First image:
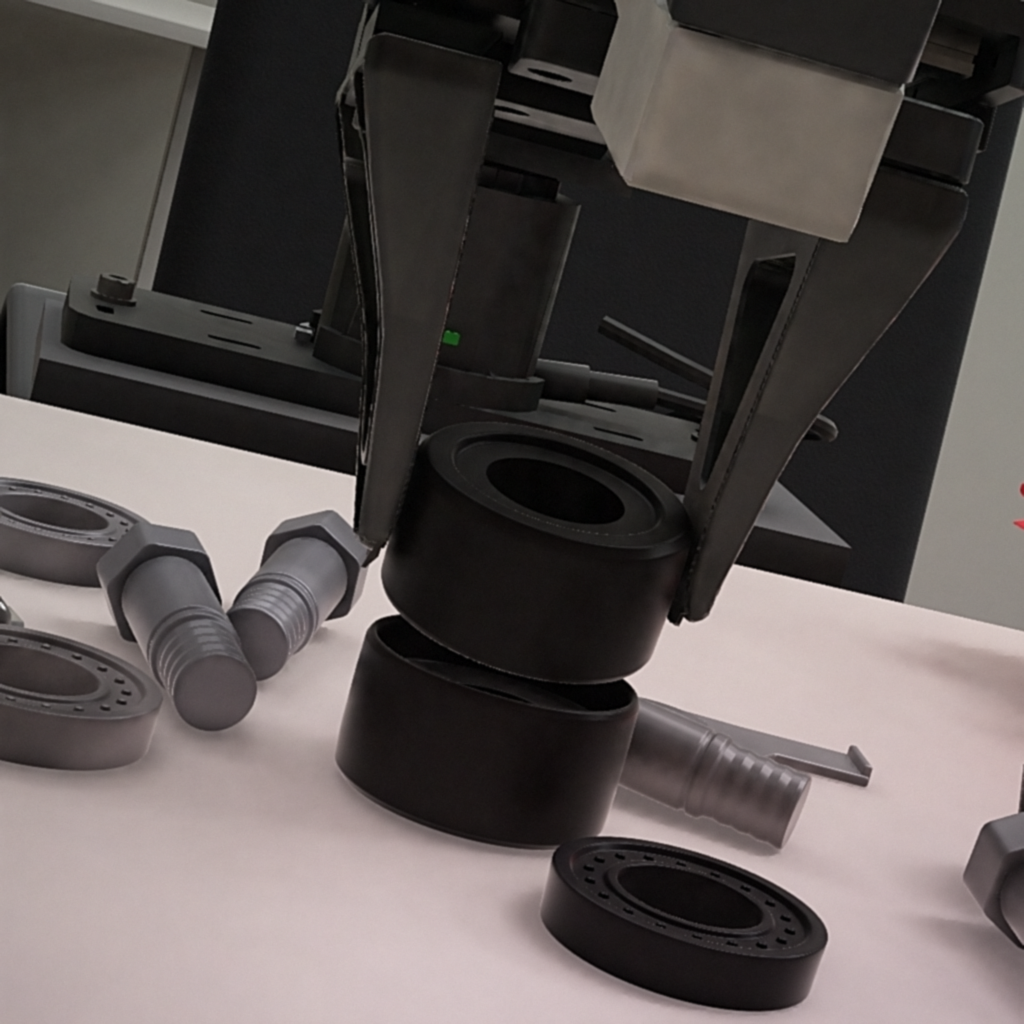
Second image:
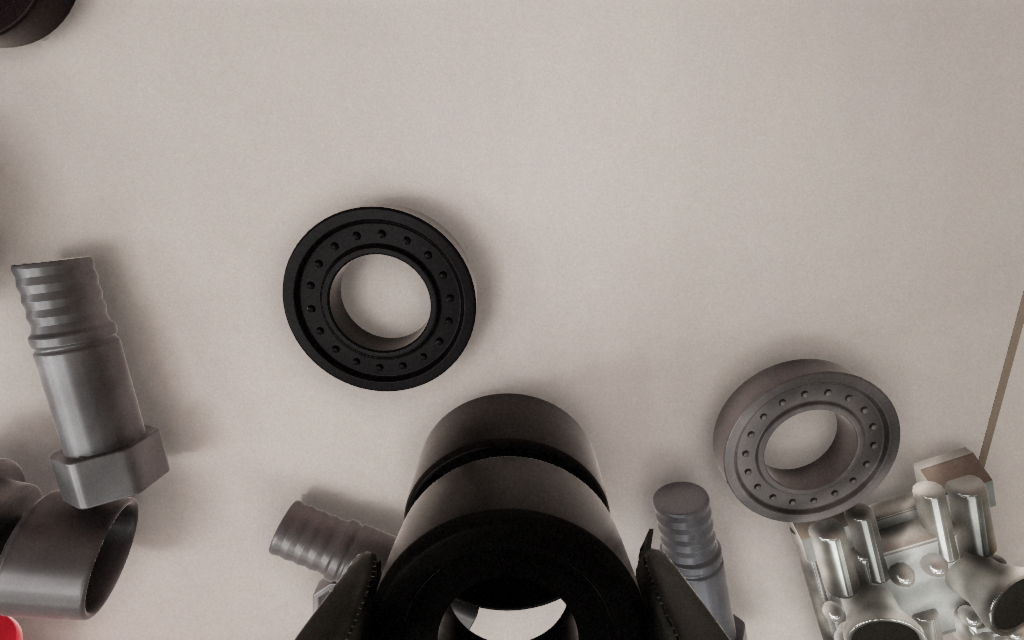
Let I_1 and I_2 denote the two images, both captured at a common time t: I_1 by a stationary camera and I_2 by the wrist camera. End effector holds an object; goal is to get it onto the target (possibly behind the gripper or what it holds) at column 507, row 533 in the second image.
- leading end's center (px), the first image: (516, 613)
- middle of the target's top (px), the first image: (504, 661)
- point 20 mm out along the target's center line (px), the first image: (538, 541)
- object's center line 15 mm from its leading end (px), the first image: (543, 529)
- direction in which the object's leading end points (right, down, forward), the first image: [-0.28, 0.88, 0.38]
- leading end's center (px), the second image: (508, 561)
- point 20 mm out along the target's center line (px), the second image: (507, 612)
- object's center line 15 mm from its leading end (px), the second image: (508, 612)
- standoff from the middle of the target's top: 0.8 cm
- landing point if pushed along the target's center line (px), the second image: (509, 532)
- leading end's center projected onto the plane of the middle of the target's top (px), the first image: (502, 660)

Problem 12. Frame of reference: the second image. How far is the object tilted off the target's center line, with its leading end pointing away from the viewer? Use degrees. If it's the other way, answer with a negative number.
11

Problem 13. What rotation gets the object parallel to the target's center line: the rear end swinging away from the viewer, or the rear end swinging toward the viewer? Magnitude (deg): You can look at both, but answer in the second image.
11° away

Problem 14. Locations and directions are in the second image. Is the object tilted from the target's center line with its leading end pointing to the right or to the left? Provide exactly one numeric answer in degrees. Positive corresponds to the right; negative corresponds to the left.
0
